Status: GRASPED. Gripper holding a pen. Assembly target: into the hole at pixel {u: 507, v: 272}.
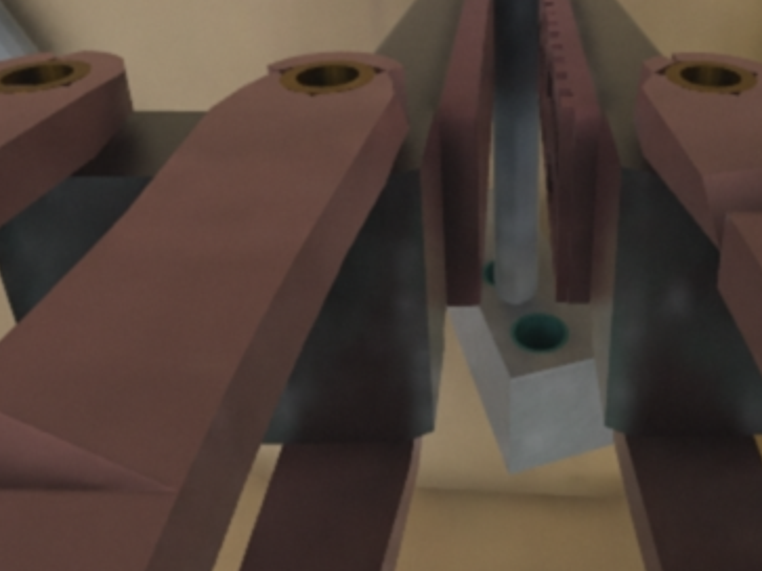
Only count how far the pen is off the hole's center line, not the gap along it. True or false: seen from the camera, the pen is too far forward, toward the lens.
True
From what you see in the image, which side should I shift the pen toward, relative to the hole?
The left
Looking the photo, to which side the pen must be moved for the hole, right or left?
Left
